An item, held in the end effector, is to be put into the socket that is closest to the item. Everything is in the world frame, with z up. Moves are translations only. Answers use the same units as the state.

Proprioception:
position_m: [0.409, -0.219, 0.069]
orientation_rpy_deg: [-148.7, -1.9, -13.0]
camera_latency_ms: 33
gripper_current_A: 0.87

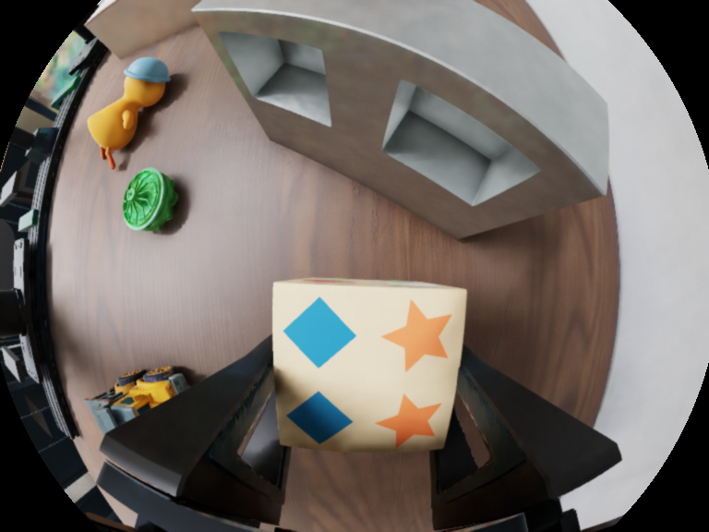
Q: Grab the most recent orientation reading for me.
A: [-148.7, -1.9, -13.0]
